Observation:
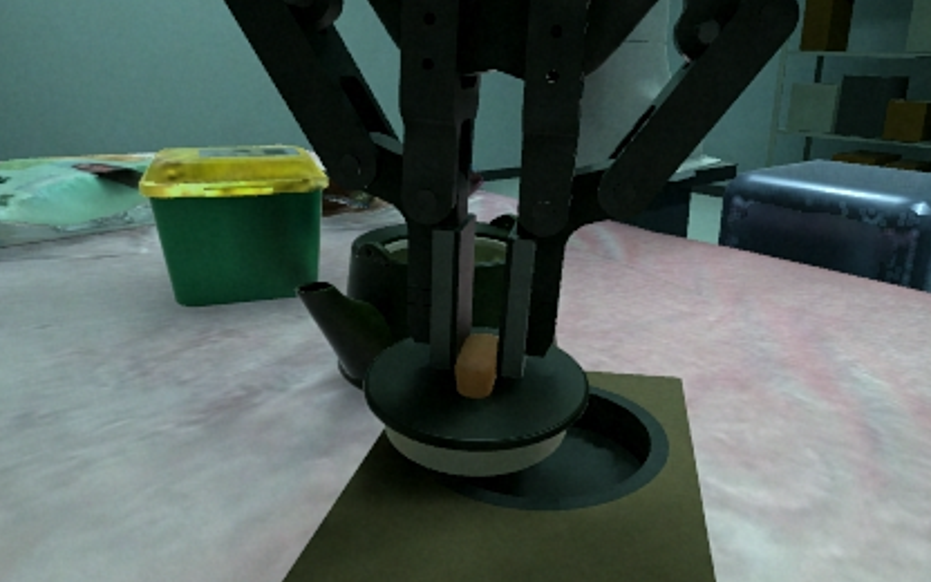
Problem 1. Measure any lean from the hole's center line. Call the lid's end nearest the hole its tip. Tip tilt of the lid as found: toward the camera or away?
As found, the tip is tilted 6° away from the camera.
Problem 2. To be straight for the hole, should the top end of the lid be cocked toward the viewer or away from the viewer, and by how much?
Away from the viewer, 6°
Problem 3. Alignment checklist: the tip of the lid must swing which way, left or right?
right
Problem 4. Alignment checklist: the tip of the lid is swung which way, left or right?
left
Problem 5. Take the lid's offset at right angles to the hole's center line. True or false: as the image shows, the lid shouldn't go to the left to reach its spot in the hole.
True
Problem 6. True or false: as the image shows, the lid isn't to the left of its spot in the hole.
False
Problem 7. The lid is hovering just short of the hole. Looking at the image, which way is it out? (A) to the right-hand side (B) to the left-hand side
B
